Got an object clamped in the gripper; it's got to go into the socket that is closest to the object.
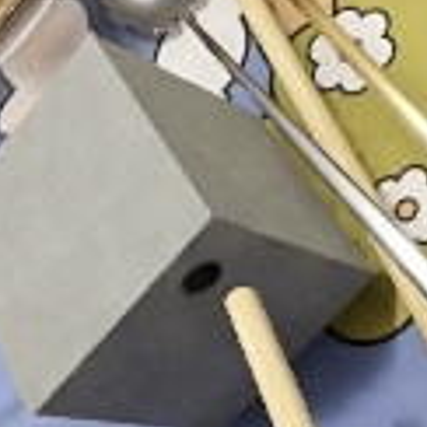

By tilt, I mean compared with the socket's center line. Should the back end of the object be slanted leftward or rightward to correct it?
It should be slanted rightward.

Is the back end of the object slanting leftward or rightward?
It slants leftward.

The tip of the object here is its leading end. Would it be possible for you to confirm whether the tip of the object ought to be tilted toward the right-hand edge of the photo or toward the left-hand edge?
It ought to be tilted toward the left-hand edge.

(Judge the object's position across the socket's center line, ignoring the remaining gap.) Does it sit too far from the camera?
No.

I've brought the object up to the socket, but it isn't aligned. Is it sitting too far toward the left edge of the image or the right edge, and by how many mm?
The right edge, 4 mm

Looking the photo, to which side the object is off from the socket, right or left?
Right
